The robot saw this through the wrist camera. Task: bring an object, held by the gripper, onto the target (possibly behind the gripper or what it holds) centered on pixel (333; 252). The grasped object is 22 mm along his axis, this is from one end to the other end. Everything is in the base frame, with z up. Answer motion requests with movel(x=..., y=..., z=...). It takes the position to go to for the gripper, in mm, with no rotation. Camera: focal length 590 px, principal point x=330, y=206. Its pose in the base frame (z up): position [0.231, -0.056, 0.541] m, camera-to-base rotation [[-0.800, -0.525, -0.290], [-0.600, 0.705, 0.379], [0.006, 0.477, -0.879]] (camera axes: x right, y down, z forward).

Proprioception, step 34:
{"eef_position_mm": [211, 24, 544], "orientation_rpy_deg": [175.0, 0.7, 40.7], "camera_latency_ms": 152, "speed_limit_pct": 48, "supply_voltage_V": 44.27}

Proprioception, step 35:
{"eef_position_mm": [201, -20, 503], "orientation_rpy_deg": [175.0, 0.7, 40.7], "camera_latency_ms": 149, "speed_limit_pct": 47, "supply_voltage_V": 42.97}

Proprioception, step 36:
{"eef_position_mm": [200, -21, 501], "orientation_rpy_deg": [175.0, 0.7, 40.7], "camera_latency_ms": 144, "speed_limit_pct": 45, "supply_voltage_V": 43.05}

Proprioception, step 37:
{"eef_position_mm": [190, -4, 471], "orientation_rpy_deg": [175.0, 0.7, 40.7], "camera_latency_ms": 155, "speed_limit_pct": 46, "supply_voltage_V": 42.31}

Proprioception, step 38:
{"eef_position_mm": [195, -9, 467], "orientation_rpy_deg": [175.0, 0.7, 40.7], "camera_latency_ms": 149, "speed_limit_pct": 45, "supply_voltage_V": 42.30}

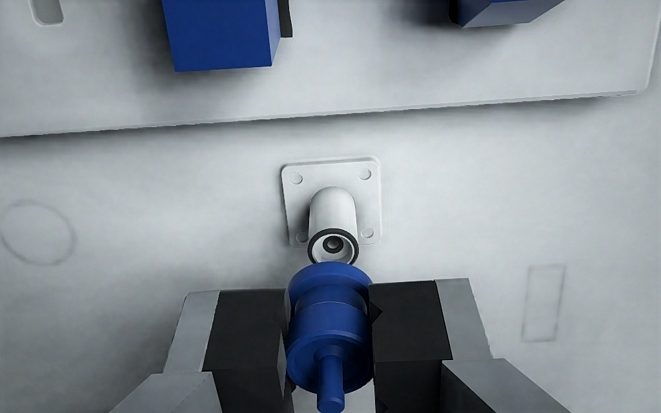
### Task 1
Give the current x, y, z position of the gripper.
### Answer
[195, -9, 467]

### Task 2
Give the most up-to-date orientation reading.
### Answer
[175.0, 0.7, 40.7]

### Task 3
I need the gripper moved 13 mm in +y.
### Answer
movel(x=195, y=4, z=467)
